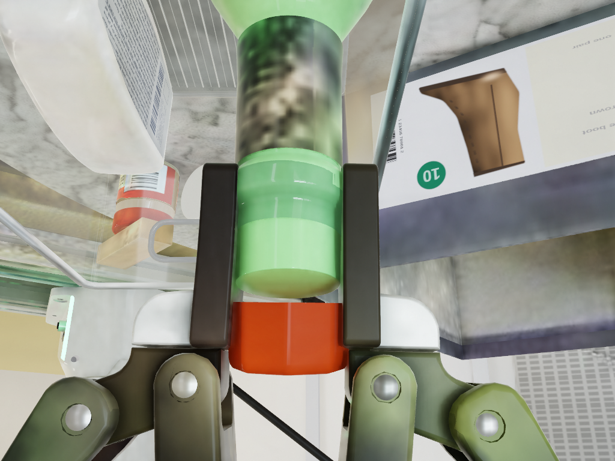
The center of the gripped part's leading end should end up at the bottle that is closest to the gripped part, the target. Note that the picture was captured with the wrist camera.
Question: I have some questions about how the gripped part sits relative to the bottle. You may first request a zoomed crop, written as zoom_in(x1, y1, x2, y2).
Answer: zoom_in(180, 220, 400, 440)
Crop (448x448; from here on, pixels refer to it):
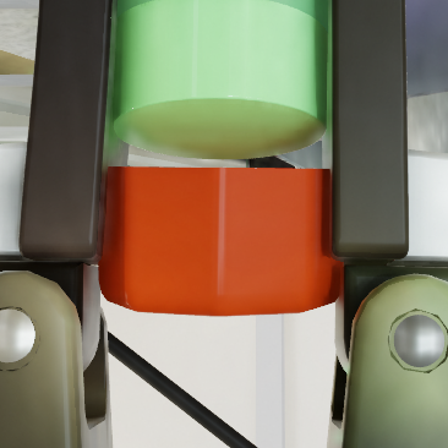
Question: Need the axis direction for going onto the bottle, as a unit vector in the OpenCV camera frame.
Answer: [0.00, -0.93, 0.37]
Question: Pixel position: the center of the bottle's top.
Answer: (219, 131)
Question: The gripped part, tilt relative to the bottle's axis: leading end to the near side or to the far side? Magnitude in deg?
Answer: Near side, 15°
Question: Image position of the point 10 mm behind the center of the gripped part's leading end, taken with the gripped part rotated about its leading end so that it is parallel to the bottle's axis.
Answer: (221, 266)
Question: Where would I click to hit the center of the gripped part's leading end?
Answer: (222, 166)
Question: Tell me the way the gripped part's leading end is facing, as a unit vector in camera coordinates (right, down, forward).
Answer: [0.01, -0.99, 0.12]
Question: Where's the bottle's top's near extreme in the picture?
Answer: (219, 97)
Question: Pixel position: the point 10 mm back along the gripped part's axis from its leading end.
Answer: (220, 267)
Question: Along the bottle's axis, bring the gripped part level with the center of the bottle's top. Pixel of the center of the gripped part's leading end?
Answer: (222, 132)
